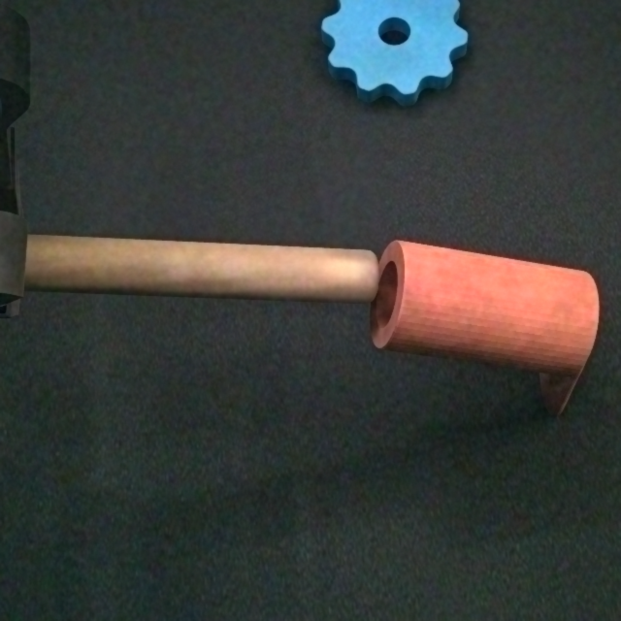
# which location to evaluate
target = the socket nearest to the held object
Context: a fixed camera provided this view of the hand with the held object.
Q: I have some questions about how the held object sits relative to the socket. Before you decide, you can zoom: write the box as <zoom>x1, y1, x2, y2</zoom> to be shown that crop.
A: <zoom>210, 130, 490, 410</zoom>
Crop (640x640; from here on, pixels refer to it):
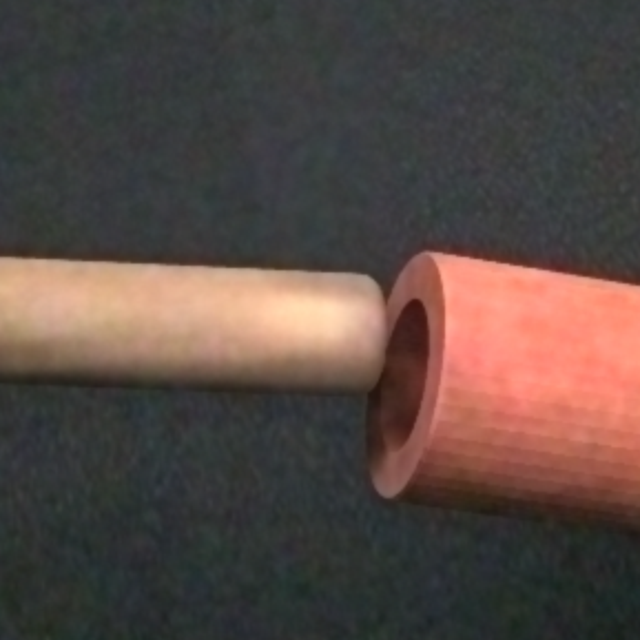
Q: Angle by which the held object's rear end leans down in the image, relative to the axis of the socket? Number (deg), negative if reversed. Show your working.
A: Leading end at (376, 335)
30 mm back along its center line: (145, 329)
If it were straight, that would be at (149, 299)
The difference has a component of 29.4 px down in the image
At about 7.96 px/mm, that's 29.4 / 7.96 = 3.7 mm
Its rear end leans asin(3.7 / 30) = 7° that way, so its leading end points up in the image
Answer: 7
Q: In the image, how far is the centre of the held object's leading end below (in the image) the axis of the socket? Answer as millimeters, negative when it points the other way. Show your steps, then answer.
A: Leading end at (376, 335), socket at (404, 375)
Gap along the axis ≈ 3.6 mm
Pushed straight in, it lands at (403, 340)
Its miss has a component of 34.8 px up in the image
Scale that way ≈ 7.84 px/mm
Offset = 34.8 / 7.84 = 4.4 mm
Answer: -4.4
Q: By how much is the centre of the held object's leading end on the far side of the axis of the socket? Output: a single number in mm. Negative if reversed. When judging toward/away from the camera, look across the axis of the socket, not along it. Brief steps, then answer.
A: Leading end at (376, 335), socket at (404, 375)
Gap along the axis ≈ 3.6 mm
Pushed straight in, it lands at (403, 340)
Its miss has a component of 6.3 px farther from the camera
Scale that way ≈ 2.22 px/mm
Offset = 6.3 / 2.22 = 2.8 mm
Answer: 2.8
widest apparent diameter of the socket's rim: 155 px
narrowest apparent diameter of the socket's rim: 44 px
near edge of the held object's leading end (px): (392, 337)
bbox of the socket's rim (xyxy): [380, 298, 428, 452]
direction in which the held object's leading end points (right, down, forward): [0.98, 0.02, 0.22]
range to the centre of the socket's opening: 38.5 cm
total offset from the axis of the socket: 5.3 mm
